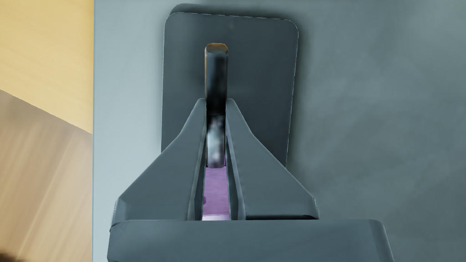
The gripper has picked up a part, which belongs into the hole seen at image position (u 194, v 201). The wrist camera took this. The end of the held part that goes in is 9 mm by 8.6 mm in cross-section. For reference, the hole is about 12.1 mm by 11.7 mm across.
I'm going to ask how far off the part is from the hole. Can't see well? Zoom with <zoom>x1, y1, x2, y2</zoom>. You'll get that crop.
<zoom>150, 80, 310, 240</zoom>
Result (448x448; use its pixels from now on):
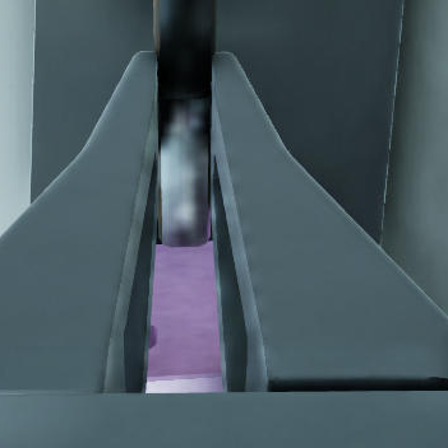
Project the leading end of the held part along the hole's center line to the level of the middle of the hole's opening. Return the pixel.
(192, 336)
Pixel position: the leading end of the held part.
(184, 230)
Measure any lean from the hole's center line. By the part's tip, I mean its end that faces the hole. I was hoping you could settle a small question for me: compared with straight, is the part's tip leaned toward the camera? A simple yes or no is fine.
No
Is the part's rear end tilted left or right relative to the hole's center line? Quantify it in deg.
right, 3°
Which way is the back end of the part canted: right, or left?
It's canted right.
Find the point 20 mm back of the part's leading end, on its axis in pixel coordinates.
(184, 139)
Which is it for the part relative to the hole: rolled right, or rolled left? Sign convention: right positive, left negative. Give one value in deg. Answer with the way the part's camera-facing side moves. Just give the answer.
2
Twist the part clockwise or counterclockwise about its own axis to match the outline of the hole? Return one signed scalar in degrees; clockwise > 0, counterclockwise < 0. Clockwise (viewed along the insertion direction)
2
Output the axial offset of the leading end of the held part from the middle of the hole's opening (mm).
19 mm
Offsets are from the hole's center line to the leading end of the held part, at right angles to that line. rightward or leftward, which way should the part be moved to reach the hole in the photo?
leftward
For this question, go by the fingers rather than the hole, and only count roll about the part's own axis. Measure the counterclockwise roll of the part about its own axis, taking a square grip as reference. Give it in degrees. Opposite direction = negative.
1
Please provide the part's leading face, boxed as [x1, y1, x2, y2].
[158, 211, 209, 249]
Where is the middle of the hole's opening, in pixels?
(123, 338)
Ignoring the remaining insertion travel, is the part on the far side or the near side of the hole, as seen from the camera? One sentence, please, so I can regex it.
It is on the near side.
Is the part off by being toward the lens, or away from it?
Toward the lens, 2 mm.
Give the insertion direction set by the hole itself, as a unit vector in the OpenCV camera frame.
[0.06, 0.97, 0.23]
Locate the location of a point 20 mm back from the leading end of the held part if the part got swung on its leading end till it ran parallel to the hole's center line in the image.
(175, 114)
